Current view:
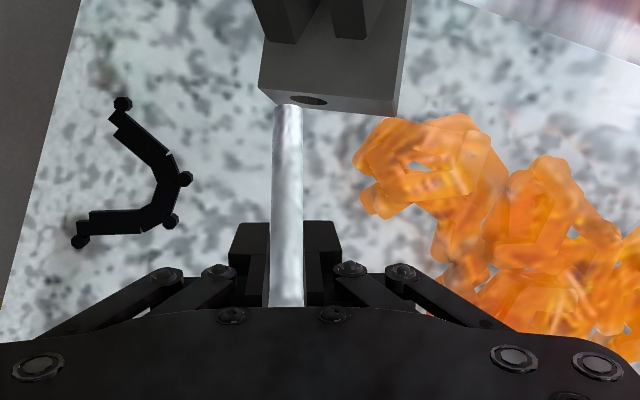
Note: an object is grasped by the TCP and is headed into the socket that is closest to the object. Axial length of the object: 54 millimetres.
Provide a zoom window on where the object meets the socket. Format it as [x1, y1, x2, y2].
[190, 50, 360, 220]
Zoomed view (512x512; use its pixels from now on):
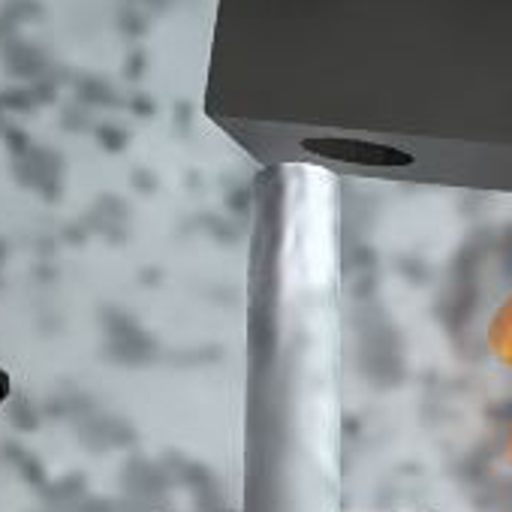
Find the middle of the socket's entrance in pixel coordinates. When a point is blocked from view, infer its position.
[357, 152]
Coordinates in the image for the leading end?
[295, 183]
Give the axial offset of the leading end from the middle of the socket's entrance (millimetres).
3 mm
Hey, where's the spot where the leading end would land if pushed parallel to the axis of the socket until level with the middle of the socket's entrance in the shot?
[300, 144]
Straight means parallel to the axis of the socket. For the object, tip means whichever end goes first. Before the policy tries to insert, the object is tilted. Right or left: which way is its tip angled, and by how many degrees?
Left, 7 degrees
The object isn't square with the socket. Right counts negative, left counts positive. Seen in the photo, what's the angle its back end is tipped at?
-7°
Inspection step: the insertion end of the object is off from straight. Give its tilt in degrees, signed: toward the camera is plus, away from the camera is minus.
-17°
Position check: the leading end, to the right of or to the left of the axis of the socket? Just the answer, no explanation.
Left
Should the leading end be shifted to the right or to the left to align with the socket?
Right
